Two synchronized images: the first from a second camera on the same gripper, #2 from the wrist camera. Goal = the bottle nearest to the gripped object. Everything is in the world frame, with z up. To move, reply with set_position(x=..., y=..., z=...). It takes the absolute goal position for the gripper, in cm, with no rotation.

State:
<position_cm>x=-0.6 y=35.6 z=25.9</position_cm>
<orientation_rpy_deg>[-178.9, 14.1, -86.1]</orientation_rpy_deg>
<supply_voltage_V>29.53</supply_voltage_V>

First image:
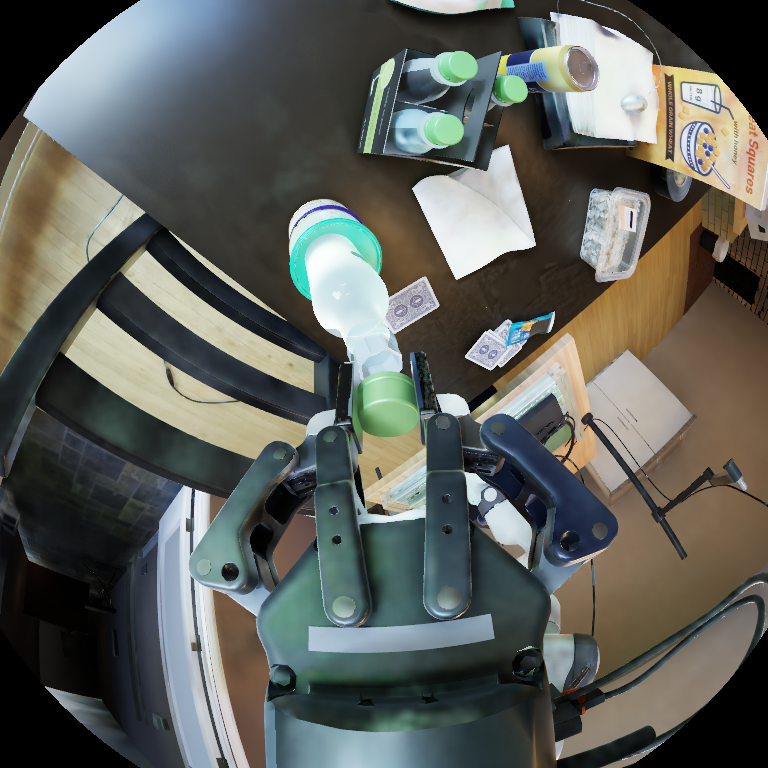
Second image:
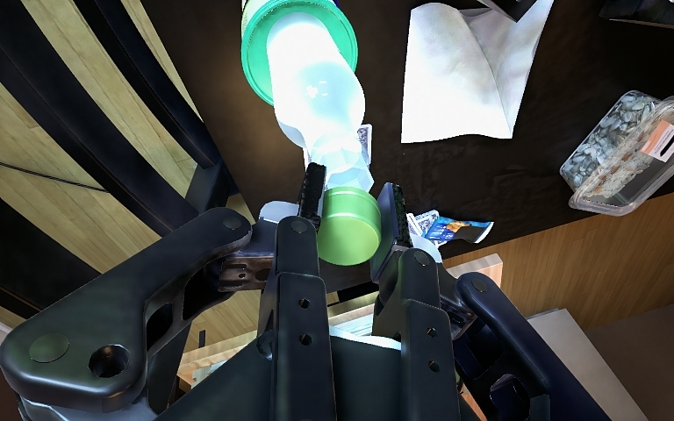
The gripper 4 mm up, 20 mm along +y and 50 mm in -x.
set_position(x=-5.6, y=37.6, z=26.3)
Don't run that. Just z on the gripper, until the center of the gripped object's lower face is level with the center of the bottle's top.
set_position(x=-0.6, y=35.6, z=24.8)
